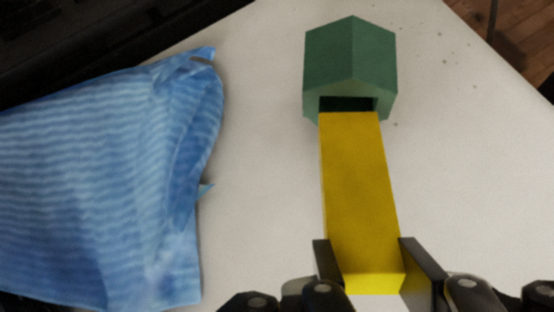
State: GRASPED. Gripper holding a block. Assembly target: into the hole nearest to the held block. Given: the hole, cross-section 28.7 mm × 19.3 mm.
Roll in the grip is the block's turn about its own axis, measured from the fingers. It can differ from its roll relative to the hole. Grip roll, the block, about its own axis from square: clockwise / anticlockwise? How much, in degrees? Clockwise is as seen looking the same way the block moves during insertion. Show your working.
Across its leading end, its midline runs from (318, 125) to (374, 124)
Square in the fingers, that would run from (318, 124) to (374, 124)
So it's rolled about 1° anticlockwise
=> Anticlockwise, 1 deg
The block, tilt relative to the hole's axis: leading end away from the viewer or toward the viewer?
Away
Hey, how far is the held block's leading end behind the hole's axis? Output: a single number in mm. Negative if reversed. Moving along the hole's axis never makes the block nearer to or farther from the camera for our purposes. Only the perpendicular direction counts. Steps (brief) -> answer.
Leading end at (346, 124), hole at (347, 106)
Gap along the axis ≈ 12.3 mm
Pushed straight in, it lands at (346, 102)
Its miss has a component of 3.5 px toward the viewer
Scale that way ≈ 0.97 px/mm
Offset = 3.5 / 0.97 = 3.6 mm
=> -3.6
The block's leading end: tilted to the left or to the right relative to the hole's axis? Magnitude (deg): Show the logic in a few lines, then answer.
Leading end at (346, 124)
50 mm back along its center line: (357, 210)
If it were straight, that would be at (345, 224)
The difference has a component of 11.0 px to the right
At about 2.34 px/mm, that's 11.0 / 2.34 = 4.7 mm
Its tail end leans asin(4.7 / 50) = 5° that way, so its leading end points to the left
=> Left, 5 deg
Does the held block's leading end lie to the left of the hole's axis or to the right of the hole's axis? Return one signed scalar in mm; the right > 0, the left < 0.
-0.4
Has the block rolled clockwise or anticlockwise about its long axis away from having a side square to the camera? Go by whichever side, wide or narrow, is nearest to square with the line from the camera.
Clockwise
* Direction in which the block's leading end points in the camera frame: [0.01, -0.76, 0.65]
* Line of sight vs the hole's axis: 61 deg
